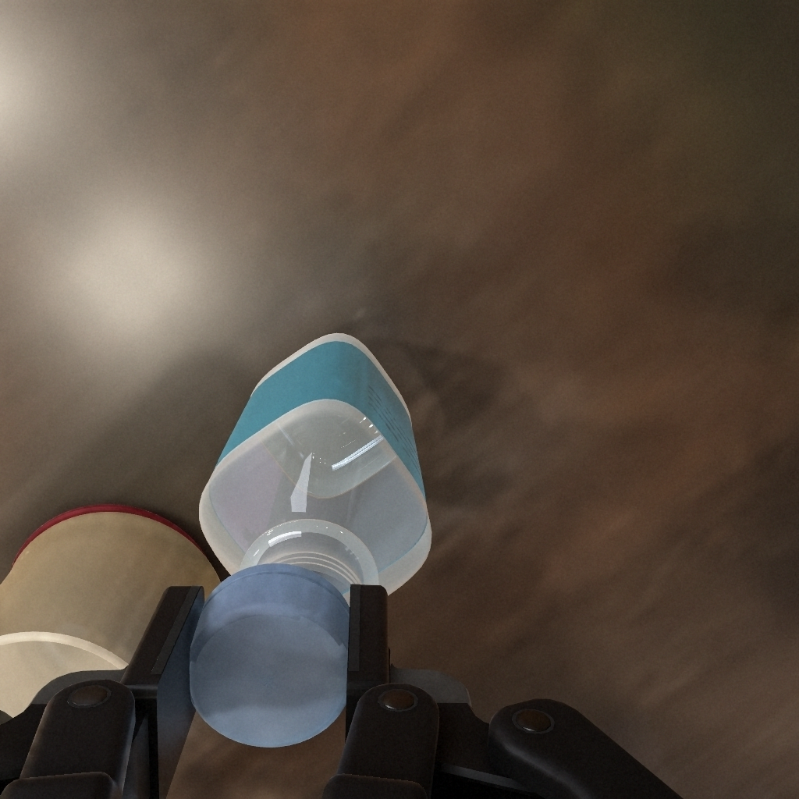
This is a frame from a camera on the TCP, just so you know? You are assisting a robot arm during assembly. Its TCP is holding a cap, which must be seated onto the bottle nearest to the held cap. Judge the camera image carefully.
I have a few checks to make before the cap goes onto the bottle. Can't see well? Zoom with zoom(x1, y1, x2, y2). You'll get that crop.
zoom(130, 450, 450, 770)
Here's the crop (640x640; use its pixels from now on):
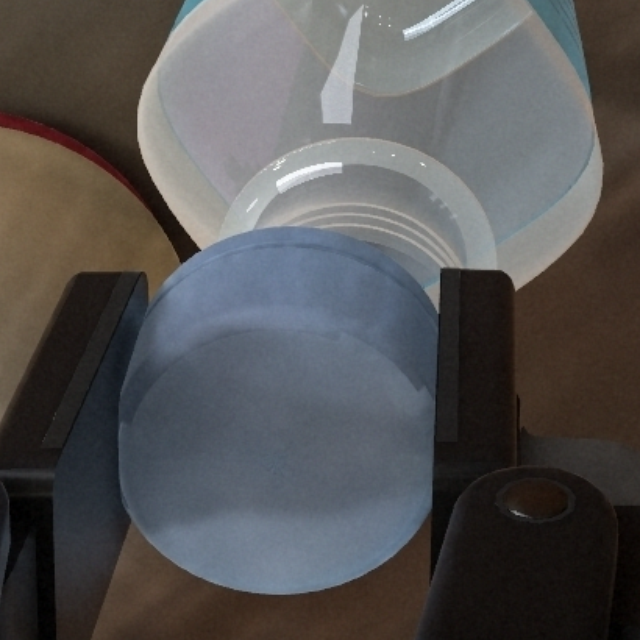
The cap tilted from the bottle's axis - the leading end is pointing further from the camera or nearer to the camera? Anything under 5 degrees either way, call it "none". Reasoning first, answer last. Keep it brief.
If it were straight, the cap would be seen about 32° from end-on
It's seen about 33° from end-on
Its rear end leans 33 - 32 = 1° further from the camera, so its leading end points nearer to the camera
So: none
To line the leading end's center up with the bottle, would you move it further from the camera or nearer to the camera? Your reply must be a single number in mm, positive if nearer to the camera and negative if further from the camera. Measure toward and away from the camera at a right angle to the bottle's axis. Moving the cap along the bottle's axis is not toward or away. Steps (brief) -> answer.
Leading end at (293, 364), bottle at (346, 345)
Gap along the axis ≈ 9.5 mm
Pushed straight on, it lands at (302, 314)
Its miss has a component of 24.0 px nearer to the camera
Scale that way ≈ 8.51 px/mm
Offset = 24.0 / 8.51 = 2.8 mm
So: -2.8
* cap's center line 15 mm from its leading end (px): (278, 456)
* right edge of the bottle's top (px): (473, 362)
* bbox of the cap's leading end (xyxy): [135, 223, 449, 496]
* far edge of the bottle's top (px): (328, 455)
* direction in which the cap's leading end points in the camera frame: [-0.05, -0.29, 0.96]
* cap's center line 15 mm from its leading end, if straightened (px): (276, 454)
